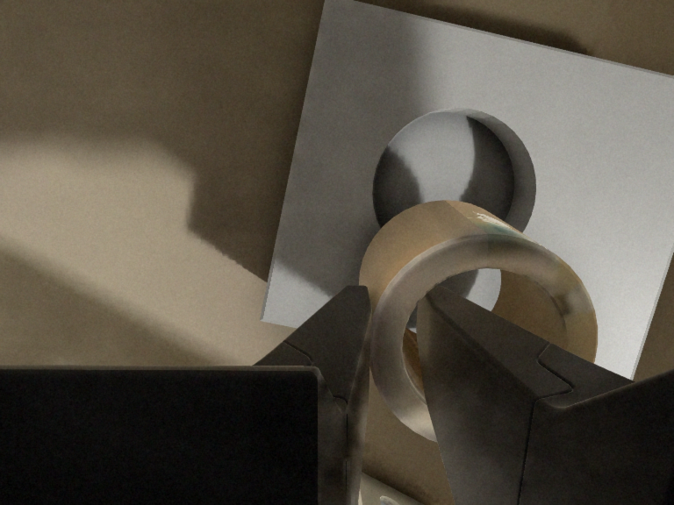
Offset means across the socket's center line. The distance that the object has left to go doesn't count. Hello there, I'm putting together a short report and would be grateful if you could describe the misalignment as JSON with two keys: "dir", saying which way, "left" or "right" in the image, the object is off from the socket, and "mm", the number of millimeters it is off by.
{"dir": "left", "mm": 4.6}
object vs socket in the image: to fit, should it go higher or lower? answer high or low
high
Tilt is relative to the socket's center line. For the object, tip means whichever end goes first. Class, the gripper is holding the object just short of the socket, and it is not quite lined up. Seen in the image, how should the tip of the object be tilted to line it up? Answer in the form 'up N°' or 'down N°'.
down 3°
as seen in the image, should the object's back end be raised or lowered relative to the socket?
it should be raised.
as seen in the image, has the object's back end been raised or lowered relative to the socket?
it's been lowered.
